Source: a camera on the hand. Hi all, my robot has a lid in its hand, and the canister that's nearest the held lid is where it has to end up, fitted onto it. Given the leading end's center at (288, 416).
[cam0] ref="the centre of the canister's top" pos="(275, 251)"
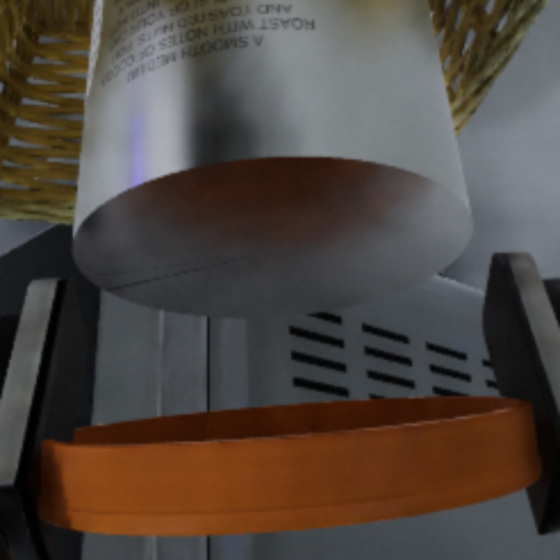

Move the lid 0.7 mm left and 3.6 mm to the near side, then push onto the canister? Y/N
No. That move goes the wrong way. Swing the lid's back end 16 degrees to the near side, pivoting on its leading end. Move the lid 0.7 mm left and 3.6 mm to the far side. Then guide it straight on.
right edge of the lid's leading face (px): (523, 398)
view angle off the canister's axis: 68 degrees
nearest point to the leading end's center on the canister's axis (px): (283, 422)
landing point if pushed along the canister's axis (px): (278, 243)
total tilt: 16 degrees
